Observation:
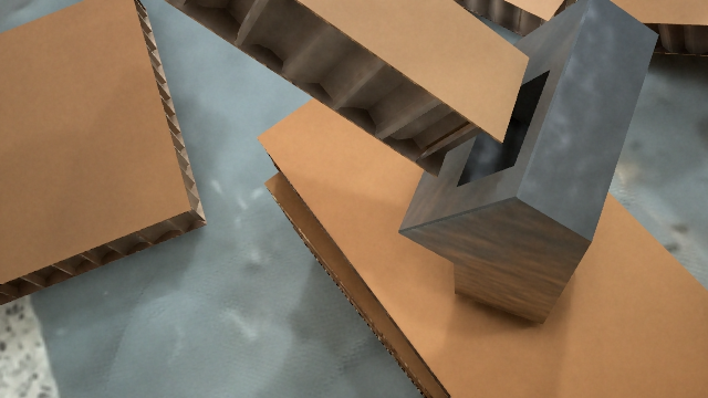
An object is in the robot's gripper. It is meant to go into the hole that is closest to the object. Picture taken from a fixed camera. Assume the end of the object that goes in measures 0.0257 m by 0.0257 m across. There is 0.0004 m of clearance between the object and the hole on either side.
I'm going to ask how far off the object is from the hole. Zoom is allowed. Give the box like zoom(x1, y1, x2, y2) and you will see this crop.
zoom(280, 0, 600, 320)
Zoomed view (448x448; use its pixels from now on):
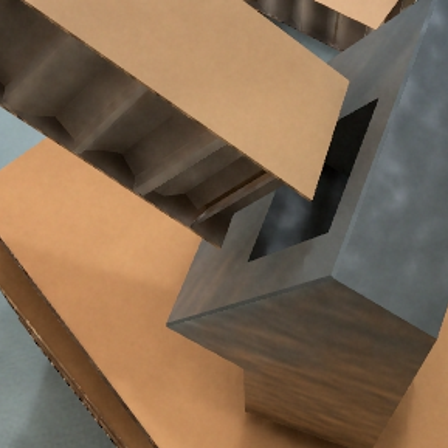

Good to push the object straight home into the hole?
Not yet. Swing the object's back end 3° down in the image and 2° farther from the camera, pivoting on its leading end. Turn it 9° clockwise, as seen from its back end. Then push it straight in.
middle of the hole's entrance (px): [309, 184]
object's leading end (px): [282, 167]
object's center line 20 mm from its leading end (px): [191, 104]
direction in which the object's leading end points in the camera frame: [0.82, 0.50, 0.28]
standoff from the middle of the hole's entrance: 5.8 mm
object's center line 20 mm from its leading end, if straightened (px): [187, 109]
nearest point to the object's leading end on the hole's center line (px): [283, 167]
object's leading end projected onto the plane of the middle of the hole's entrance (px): [309, 184]
